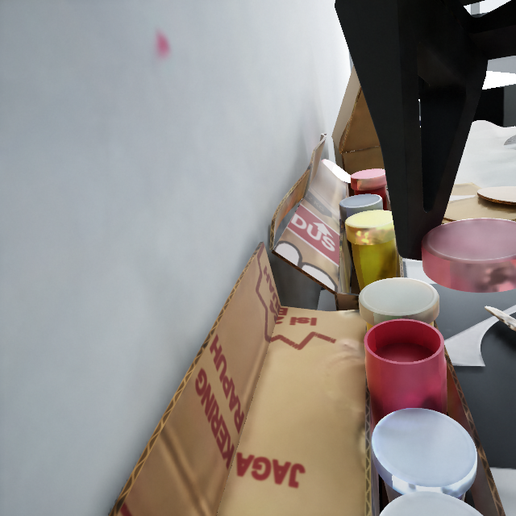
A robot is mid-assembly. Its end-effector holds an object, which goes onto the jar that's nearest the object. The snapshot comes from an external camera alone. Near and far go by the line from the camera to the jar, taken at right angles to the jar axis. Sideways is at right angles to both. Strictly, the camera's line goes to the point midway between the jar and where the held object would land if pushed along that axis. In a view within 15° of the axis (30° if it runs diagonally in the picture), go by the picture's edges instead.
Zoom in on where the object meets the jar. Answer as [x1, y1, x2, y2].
[250, 180, 510, 440]
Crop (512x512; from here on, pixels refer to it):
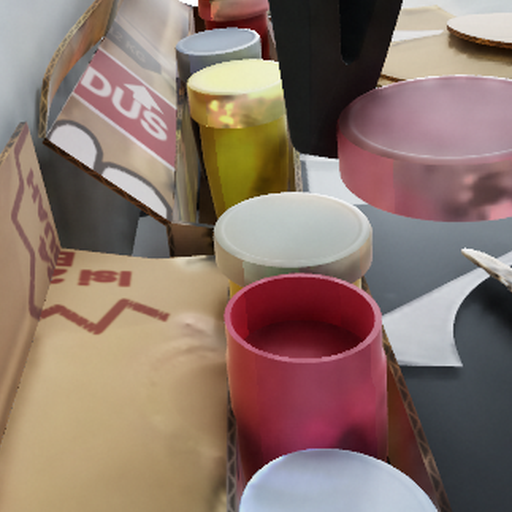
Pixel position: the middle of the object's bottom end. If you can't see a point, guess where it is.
(449, 168)
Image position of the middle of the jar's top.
(300, 314)
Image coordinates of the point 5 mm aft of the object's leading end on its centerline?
(449, 138)
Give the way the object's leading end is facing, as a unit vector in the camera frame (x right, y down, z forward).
[0.22, 0.88, 0.41]
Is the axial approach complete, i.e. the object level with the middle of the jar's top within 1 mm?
no
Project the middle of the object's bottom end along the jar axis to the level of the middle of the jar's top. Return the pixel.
(447, 308)
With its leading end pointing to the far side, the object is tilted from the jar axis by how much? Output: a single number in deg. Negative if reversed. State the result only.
2.3
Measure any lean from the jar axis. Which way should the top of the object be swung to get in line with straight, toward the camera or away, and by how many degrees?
Away from the camera, 2.3°
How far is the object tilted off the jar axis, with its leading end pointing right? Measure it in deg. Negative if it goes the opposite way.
0.7
